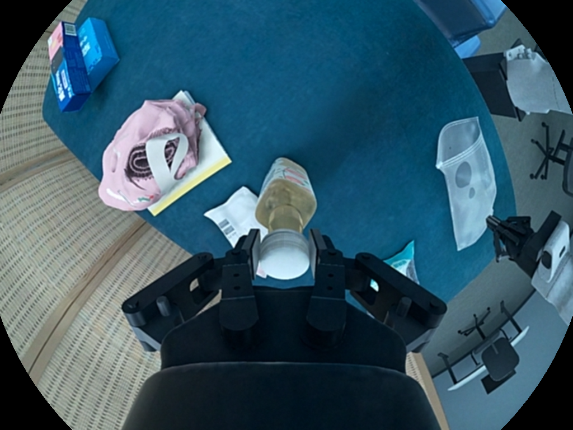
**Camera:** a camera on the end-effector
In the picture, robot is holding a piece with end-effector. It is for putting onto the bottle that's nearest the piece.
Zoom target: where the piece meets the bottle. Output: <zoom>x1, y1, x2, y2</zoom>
<zoom>230, 180, 330, 280</zoom>
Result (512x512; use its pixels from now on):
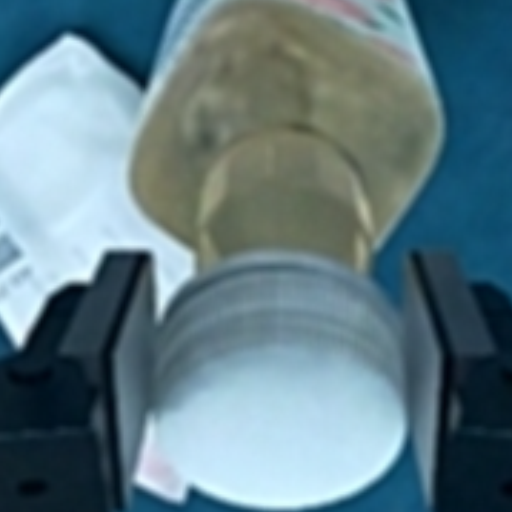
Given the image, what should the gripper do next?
Tilt the piece's rear end 10 degrees toward the viewer, pivoting on its leading end. Shift the piece 0.001 m to the right and 0.001 m away from the viewer. Then guide it straight on.
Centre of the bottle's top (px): x=283, y=259
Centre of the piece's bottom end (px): x=279, y=344
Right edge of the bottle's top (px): x=374, y=258
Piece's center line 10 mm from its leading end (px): x=279, y=391
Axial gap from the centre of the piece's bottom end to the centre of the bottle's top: 0.029 m
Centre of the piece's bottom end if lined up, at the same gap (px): x=283, y=352
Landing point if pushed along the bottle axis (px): x=280, y=251
